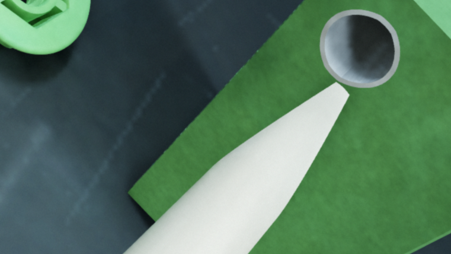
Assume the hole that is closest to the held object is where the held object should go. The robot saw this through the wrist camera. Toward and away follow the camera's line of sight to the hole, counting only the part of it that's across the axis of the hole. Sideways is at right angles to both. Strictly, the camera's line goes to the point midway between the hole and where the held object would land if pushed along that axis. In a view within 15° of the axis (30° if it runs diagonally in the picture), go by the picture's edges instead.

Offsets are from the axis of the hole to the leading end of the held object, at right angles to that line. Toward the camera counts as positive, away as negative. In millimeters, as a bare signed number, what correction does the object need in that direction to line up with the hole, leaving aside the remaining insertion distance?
5.0
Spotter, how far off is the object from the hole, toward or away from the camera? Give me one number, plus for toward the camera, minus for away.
-5.0 mm
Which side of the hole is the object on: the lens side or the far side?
the far side
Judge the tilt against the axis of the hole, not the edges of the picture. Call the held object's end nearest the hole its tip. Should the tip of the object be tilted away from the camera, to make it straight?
No
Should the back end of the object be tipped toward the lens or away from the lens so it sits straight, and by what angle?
Away from the lens, 6°
